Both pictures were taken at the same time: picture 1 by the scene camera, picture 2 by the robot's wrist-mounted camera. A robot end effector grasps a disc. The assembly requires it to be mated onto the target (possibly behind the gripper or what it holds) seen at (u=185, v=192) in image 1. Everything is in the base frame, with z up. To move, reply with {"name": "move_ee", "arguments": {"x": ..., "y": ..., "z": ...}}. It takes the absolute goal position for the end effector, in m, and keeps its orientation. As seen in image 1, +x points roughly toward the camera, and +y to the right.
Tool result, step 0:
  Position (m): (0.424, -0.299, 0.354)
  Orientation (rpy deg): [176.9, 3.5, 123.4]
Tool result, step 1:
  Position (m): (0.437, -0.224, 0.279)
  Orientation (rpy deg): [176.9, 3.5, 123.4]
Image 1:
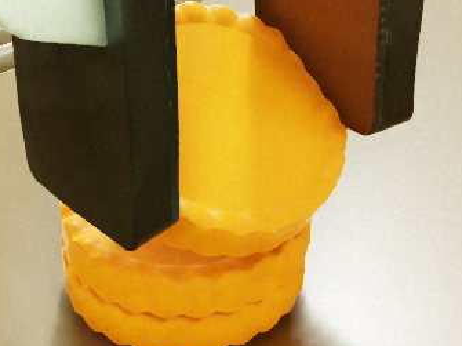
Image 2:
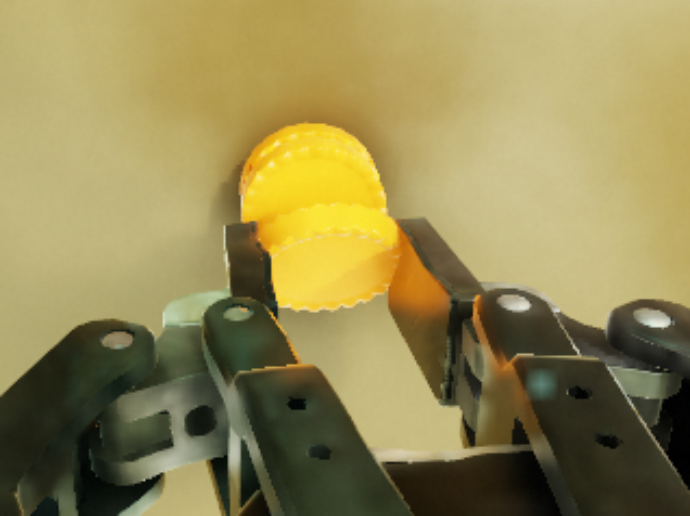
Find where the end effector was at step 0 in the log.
(0.424, -0.299, 0.354)
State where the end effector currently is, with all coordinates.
(0.437, -0.224, 0.279)
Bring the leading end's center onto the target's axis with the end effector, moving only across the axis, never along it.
{"name": "move_ee", "arguments": {"x": 0.435, "y": -0.227, "z": 0.279}}
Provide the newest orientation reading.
[176.9, 3.5, 123.4]
